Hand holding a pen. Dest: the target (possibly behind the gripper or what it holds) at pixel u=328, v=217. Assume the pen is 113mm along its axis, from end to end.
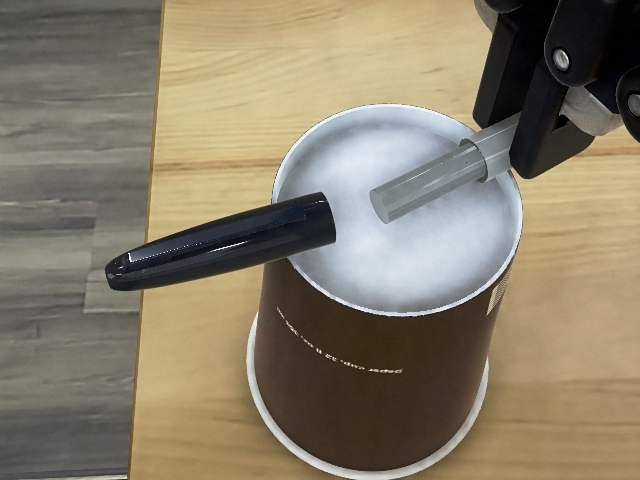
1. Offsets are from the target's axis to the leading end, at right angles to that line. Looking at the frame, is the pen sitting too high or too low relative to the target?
Too low

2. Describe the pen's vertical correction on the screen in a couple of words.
Move it up

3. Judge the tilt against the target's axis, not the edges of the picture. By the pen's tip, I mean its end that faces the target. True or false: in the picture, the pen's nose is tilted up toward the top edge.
False

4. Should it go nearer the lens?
Yes

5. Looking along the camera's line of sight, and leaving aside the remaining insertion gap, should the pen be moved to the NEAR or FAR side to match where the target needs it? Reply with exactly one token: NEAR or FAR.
NEAR

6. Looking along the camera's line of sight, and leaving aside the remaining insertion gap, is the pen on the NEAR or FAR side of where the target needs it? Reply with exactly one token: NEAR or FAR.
FAR

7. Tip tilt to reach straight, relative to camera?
3° away from the camera.
